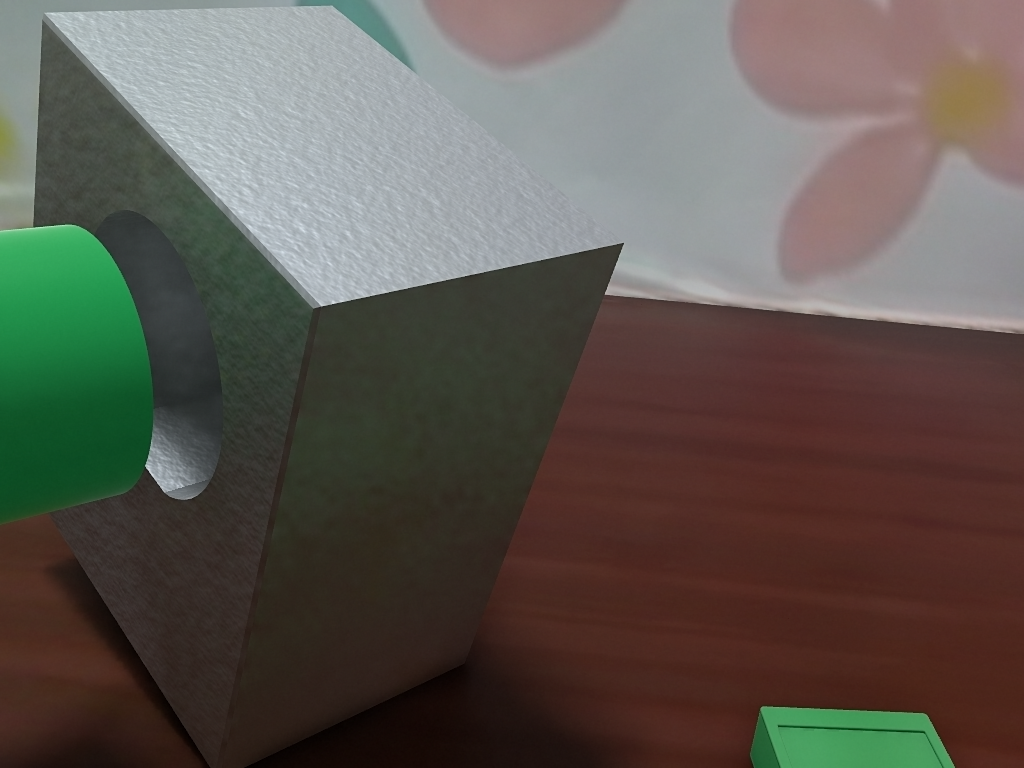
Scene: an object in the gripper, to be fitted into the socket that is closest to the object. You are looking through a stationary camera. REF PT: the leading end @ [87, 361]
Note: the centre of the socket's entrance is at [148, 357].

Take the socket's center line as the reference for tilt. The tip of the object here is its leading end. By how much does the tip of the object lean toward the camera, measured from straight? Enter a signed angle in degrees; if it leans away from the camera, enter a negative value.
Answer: -2°

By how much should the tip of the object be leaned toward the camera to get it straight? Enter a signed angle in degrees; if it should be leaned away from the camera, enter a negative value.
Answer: 2°

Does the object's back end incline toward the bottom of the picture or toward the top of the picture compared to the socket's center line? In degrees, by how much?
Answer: Up, 2 degrees

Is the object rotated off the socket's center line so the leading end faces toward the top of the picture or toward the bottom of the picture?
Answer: Down

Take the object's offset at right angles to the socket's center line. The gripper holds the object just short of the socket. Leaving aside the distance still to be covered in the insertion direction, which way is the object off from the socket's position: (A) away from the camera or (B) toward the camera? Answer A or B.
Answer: B

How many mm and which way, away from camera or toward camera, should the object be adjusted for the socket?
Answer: 1 mm away from the camera.
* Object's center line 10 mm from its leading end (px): [22, 372]
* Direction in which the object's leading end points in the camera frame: [0.73, -0.18, 0.66]
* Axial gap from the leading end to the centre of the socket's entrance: 10 mm
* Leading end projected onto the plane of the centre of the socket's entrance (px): [150, 348]
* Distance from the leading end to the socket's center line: 2 mm
